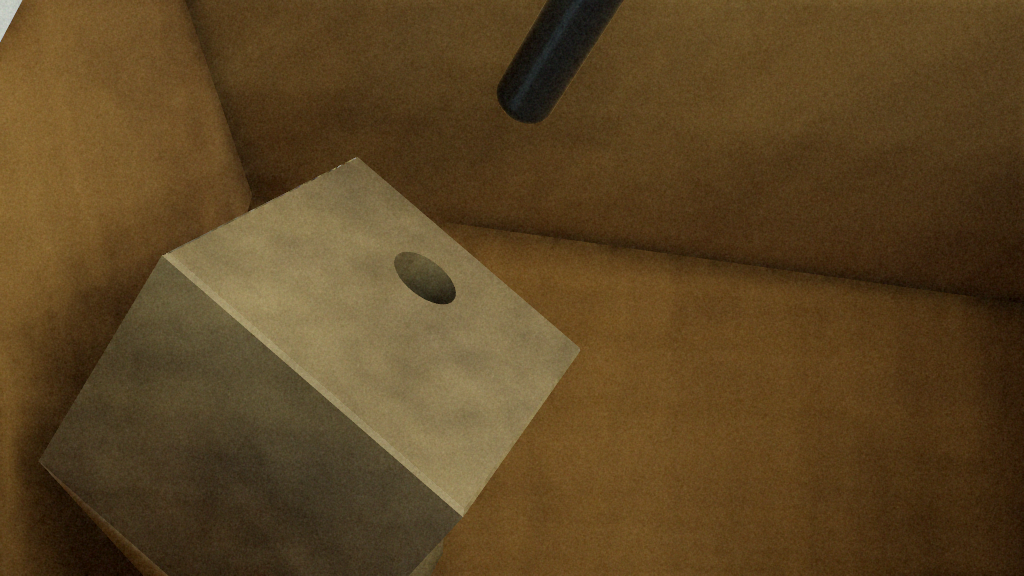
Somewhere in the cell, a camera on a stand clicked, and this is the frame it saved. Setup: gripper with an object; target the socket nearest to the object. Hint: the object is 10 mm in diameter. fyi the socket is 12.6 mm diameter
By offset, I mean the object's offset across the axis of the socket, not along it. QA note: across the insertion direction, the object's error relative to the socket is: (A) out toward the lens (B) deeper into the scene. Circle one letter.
B

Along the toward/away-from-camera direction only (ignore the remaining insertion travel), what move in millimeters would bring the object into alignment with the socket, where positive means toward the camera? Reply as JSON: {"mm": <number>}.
{"mm": 5.6}

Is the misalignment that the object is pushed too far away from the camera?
Yes

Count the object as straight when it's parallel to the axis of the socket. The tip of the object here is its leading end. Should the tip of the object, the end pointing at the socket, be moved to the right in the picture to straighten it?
No

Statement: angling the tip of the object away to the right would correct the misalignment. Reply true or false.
false

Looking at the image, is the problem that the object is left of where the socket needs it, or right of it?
It's left of it.

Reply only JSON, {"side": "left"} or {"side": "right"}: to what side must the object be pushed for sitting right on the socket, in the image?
{"side": "right"}

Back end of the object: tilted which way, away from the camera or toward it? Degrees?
Toward the camera, 15°
